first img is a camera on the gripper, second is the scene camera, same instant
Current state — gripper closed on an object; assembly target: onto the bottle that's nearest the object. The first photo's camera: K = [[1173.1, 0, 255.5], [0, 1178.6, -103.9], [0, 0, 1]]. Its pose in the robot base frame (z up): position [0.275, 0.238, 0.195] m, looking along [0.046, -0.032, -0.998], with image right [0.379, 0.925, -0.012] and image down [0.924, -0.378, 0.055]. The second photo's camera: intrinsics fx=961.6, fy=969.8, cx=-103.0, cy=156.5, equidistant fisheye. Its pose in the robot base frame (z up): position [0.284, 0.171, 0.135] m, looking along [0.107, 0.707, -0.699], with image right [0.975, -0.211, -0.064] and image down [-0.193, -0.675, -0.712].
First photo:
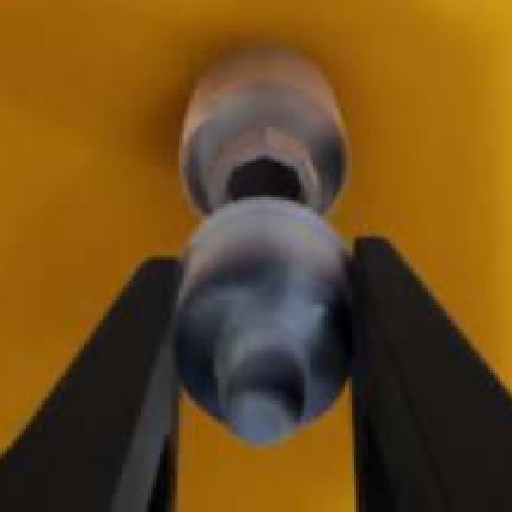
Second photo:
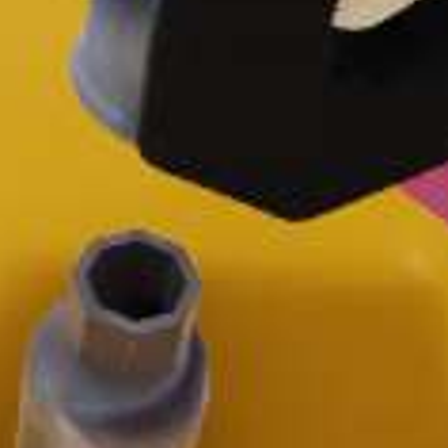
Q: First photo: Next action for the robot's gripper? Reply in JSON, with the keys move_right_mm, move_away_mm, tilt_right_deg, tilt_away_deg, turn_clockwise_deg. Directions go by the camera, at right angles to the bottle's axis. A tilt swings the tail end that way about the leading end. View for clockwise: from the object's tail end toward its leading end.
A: {"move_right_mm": -0.4, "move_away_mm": -0.4, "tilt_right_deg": 0, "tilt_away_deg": -5, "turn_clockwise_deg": 0}
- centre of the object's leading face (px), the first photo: [267, 281]
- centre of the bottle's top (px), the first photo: [264, 198]
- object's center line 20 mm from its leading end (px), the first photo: [264, 400]
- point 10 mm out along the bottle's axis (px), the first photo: [263, 228]
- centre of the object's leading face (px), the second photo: [175, 85]
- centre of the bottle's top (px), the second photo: [136, 279]
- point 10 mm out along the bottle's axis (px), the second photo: [150, 208]
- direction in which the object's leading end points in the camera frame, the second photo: [-0.01, 0.70, 0.72]
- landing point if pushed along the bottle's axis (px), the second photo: [140, 276]
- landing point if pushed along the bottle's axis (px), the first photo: [267, 202]
